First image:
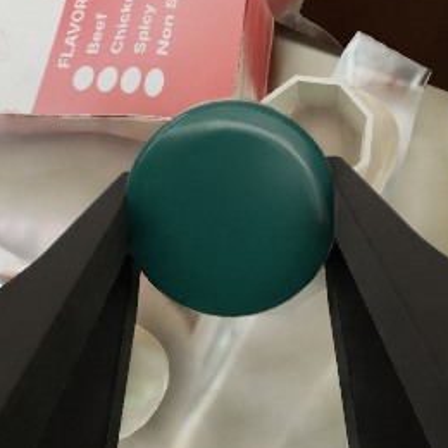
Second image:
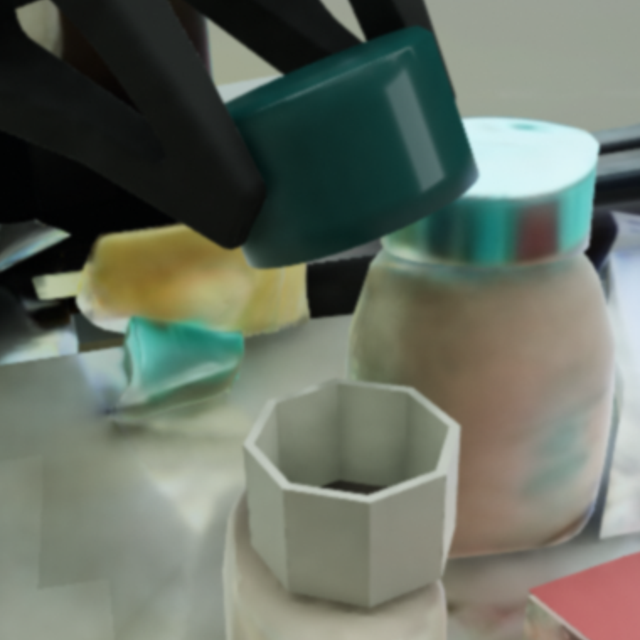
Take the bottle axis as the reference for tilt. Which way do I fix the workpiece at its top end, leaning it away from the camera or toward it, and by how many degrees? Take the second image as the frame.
Toward the camera, 12°
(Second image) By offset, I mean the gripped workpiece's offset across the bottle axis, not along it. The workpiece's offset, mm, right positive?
1.3 mm
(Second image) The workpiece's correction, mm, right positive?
-1.3 mm
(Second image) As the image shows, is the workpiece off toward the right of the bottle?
Yes
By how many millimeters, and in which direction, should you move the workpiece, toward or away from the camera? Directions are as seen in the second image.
23.9 mm toward the camera
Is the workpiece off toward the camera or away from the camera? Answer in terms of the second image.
away from the camera
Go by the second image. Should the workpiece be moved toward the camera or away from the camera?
toward the camera
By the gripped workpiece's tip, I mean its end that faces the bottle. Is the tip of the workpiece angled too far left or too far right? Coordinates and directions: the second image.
Too far right
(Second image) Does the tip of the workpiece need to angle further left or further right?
Further left
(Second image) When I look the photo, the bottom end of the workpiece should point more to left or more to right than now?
left
